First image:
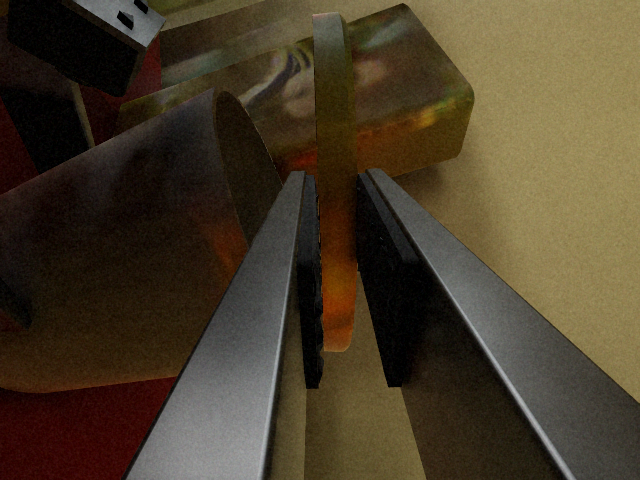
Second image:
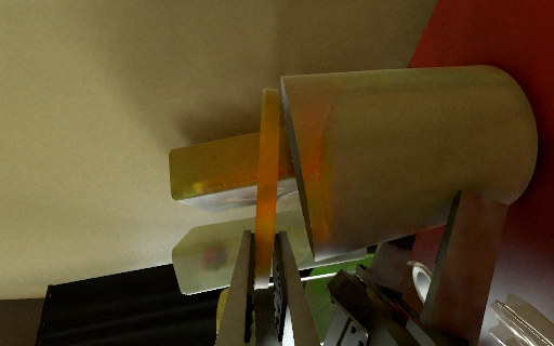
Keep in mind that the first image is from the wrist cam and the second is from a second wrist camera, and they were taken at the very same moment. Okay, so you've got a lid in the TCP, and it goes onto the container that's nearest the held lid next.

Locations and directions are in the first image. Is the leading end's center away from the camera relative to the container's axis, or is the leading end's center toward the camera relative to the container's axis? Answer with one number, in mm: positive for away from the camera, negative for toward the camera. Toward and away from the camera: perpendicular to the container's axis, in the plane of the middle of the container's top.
-6.3
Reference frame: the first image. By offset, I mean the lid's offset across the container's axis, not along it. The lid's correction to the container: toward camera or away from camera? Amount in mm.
Away from camera, 6.3 mm.
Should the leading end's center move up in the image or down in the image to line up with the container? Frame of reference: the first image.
down
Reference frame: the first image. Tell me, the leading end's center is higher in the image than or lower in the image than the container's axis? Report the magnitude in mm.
6.8 mm higher
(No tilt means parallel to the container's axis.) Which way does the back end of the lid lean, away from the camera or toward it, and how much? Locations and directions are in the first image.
Away from the camera, 4 degrees.
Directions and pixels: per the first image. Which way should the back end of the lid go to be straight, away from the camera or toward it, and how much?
Toward the camera, 4 degrees.
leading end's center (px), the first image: (318, 207)
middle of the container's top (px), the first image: (282, 233)
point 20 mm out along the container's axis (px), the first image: (321, 221)
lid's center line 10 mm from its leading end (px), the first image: (340, 206)
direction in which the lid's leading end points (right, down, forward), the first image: [-1.00, 0.04, 0.00]
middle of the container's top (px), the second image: (296, 171)
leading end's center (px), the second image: (271, 189)
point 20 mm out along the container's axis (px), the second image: (270, 176)
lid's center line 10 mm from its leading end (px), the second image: (257, 188)
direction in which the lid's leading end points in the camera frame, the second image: [1.00, 0.05, 0.07]
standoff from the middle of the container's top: 21.2 mm
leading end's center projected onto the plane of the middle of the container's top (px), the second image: (299, 183)
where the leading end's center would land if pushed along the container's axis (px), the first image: (275, 220)
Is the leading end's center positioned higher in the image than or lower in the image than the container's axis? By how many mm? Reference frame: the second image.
9.2 mm lower
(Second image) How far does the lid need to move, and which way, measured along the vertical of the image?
9.2 mm toward the top
